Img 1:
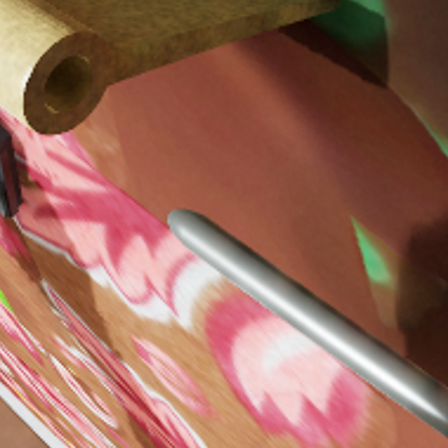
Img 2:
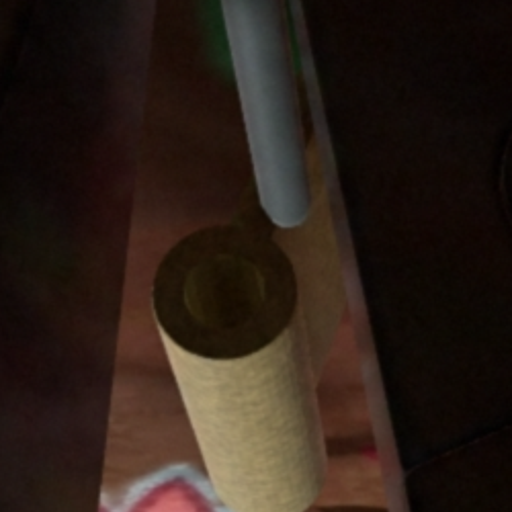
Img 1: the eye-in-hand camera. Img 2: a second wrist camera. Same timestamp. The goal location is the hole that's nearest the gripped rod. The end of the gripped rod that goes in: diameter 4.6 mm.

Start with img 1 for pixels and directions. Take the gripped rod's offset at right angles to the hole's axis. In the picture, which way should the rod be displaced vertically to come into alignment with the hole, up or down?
Up
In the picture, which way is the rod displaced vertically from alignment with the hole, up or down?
Down
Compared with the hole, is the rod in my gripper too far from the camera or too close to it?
It's too far from the camera.
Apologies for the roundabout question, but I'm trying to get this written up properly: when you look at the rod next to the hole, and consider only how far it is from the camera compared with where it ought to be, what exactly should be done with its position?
Move it closer to the camera
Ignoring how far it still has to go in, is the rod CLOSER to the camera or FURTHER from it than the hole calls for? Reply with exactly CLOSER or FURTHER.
FURTHER
